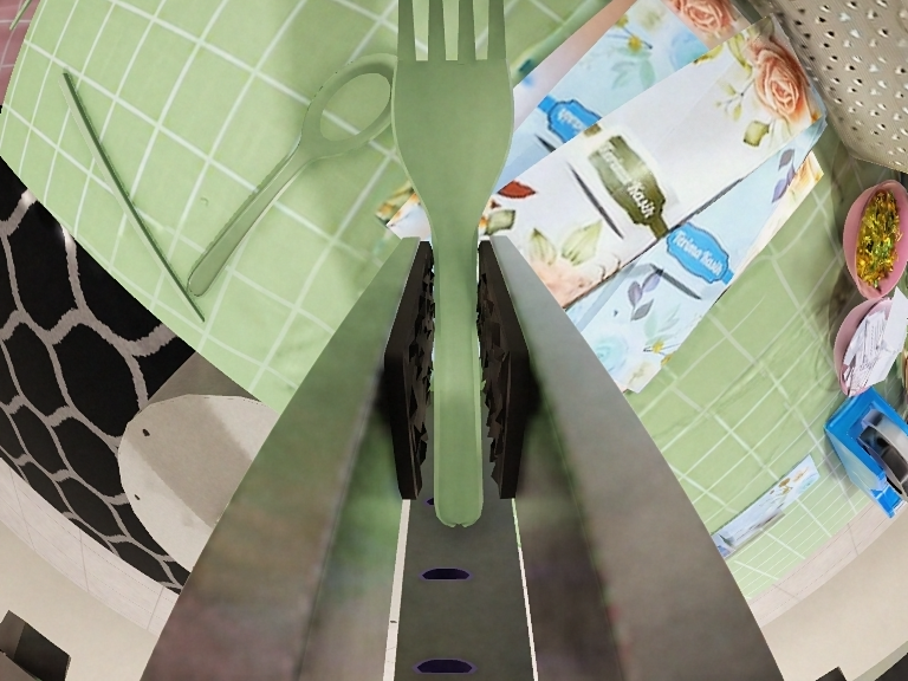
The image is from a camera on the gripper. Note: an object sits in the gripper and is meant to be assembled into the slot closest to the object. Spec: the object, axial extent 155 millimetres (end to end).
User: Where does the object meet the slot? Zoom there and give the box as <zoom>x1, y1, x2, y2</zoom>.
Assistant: <zoom>370, 390, 600, 620</zoom>
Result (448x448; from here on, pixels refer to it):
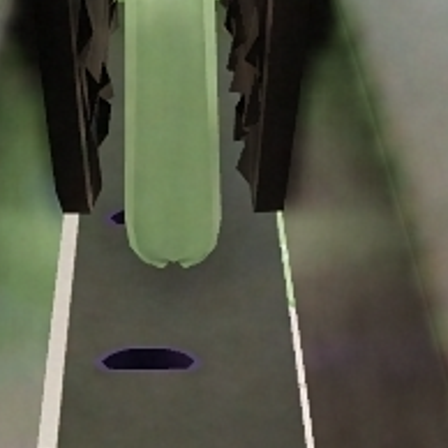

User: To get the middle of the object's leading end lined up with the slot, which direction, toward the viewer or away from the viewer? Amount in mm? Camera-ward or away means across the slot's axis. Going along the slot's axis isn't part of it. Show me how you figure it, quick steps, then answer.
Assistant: Leading end at (173, 262), slot at (148, 358)
Gap along the axis ≈ 16.2 mm
Pushed straight in, it lands at (173, 313)
Its miss has a component of 44.4 px away from the viewer
Scale that way ≈ 4.49 px/mm
Offset = 44.4 / 4.49 = 9.9 mm
Final answer: 9.9 mm toward

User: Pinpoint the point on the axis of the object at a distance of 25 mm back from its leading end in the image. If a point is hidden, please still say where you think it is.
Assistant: (172, 165)

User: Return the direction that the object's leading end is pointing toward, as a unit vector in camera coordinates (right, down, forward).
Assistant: [0.01, 0.88, 0.47]

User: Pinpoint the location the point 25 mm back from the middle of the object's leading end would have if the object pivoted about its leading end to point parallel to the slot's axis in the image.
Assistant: (171, 163)
